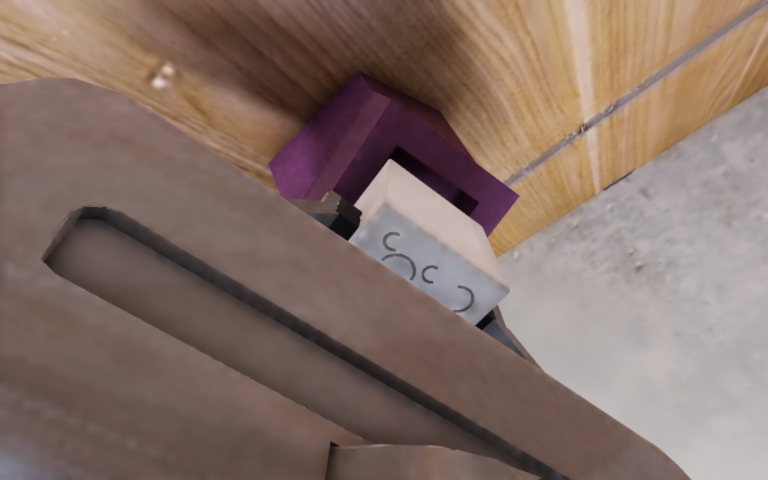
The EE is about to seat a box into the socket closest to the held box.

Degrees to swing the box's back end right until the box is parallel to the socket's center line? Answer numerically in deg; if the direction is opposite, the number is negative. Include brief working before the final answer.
Leading end at (401, 236)
30 mm back along its center line: (401, 268)
If it were straight, that would be at (423, 267)
The difference has a component of 21.7 px left
At about 2.44 px/mm, that's 21.7 / 2.44 = 8.9 mm
Its back end leans asin(8.9 / 30) = 17° that way, so its leading end points right
So: 17
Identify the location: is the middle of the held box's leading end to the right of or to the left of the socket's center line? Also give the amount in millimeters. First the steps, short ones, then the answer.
Leading end at (401, 236), socket at (407, 221)
Gap along the axis ≈ 16.5 mm
Pushed straight in, it lands at (391, 222)
Its miss has a component of 16.1 px left
Scale that way ≈ 1.94 px/mm
Offset = 16.1 / 1.94 = 8.3 mm
So: 8.3 mm left
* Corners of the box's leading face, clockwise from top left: (389, 157), (483, 226), (411, 303), (322, 245)
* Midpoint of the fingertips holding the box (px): (404, 260)
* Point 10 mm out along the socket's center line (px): (414, 229)
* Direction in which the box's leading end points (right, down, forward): [0.04, -0.43, 0.90]
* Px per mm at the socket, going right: 1.9
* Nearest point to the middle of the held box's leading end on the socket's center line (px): (418, 235)
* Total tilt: 17°
